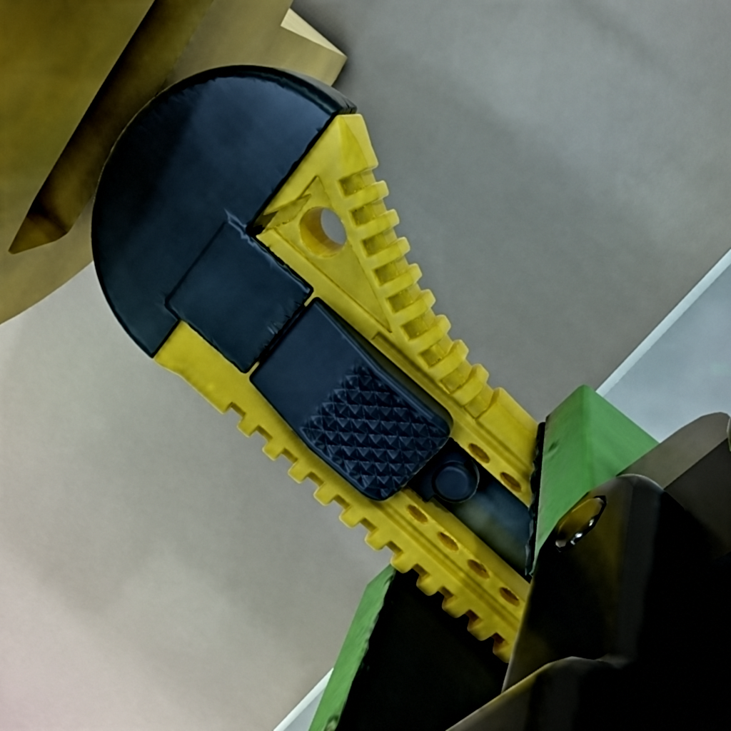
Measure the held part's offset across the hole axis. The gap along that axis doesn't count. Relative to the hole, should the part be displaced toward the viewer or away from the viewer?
Toward the viewer
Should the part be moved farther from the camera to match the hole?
No
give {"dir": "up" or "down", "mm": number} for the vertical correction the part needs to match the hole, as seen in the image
{"dir": "up", "mm": 2.0}
